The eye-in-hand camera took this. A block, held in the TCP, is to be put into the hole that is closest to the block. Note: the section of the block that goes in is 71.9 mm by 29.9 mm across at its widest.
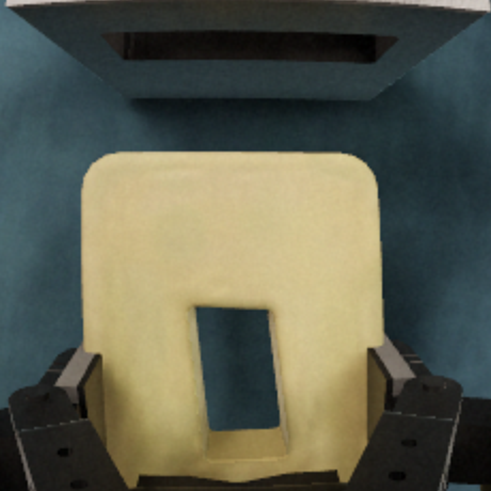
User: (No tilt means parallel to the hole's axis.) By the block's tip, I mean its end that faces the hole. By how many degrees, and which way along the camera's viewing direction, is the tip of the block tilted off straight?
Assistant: 7° away from the camera
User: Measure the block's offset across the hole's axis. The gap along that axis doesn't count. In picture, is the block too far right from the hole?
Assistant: No
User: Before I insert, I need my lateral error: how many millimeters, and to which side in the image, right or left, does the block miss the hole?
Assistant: 4.8 mm, left
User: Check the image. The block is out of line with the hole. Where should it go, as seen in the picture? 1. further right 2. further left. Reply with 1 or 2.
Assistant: 1
